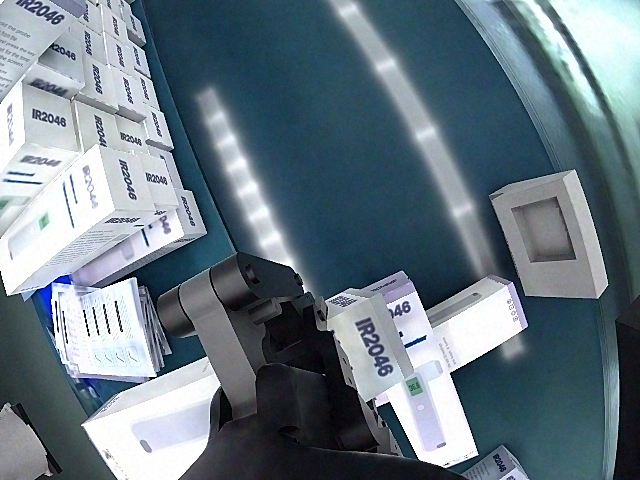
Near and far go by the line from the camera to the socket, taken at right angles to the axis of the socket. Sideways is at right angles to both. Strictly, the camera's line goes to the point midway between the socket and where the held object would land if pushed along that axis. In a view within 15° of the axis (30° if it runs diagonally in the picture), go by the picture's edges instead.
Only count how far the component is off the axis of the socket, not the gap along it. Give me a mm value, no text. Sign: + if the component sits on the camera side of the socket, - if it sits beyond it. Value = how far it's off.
-3
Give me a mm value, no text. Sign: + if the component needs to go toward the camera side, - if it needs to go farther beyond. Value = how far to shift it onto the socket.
3
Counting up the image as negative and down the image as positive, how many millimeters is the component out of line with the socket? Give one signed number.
-9 mm
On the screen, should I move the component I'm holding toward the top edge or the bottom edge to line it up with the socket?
bottom
